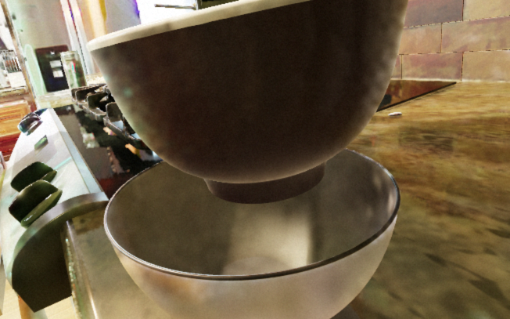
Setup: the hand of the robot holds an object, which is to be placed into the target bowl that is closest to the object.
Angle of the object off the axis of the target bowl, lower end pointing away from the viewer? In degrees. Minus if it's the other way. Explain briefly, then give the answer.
If it were straight, the object would be seen about 66° from end-on
It's seen about 65° from end-on
Its tail end leans 66 - 65 = 1° toward the viewer, so its lower end points away from the viewer
Final answer: 1
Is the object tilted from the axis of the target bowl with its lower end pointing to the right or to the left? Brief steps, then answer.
Lower end at (263, 173)
50 mm back along its center line: (246, 59)
If it were straight, that would be at (252, 58)
The difference has a component of 6.6 px to the left
At about 2.54 px/mm, that's 6.6 / 2.54 = 2.6 mm
Its tail end leans asin(2.6 / 50) = 3° that way, so its lower end points to the right
Final answer: right
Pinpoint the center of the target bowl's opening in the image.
(242, 182)
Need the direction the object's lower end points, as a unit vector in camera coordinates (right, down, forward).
[0.19, 0.93, 0.31]
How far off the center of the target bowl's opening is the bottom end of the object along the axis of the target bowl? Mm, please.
2.9 mm
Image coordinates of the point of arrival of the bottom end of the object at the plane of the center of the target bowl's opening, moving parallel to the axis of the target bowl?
(264, 179)
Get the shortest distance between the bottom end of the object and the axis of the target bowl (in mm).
9.8
